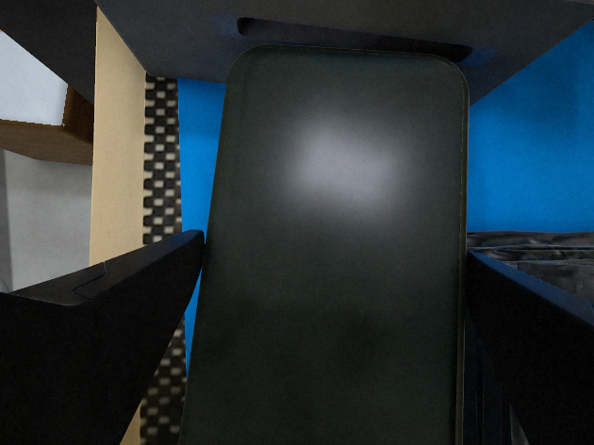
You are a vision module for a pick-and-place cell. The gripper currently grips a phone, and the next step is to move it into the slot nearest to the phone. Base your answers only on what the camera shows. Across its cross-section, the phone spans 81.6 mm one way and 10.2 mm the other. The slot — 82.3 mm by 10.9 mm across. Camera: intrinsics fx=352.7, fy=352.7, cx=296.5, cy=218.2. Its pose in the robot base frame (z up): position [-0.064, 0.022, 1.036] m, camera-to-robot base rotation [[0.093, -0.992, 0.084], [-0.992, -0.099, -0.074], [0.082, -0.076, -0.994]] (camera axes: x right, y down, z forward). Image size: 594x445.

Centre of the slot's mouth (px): (355, 41)
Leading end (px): (348, 53)
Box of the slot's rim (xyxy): [237, 17, 471, 62]
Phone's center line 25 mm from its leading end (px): (342, 121)
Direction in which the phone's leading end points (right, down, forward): [0.09, -0.98, 0.15]
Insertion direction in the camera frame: [0.09, -0.99, 0.08]
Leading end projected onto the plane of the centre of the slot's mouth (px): (349, 41)
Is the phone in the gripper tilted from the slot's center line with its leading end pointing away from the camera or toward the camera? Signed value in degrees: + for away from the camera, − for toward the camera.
4
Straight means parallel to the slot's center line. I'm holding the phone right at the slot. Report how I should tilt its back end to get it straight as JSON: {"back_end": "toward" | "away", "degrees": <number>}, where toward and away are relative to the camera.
{"back_end": "away", "degrees": 4}
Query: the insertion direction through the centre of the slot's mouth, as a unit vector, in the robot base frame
[1.00, 0.00, 0.00]
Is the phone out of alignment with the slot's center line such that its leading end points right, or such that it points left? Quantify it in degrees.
0 degrees
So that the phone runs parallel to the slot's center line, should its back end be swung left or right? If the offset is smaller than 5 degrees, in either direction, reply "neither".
neither
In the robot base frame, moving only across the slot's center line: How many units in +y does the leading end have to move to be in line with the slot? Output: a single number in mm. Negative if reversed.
-2.0
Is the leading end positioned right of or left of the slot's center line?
Left
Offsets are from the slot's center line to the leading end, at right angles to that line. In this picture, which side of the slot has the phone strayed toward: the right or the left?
It has strayed toward the left.
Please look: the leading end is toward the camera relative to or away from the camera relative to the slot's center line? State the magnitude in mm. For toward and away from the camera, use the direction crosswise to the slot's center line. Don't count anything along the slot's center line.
0.1 mm away
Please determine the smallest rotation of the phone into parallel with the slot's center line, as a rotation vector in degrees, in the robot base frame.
[0, -4, 0]
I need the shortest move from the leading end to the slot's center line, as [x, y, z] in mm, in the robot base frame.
[0.0, -2.0, 0.5]
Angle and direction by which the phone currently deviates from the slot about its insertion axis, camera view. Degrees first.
6° counterclockwise
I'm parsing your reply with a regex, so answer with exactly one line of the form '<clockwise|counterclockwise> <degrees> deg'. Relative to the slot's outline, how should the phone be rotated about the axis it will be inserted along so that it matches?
clockwise 6 deg
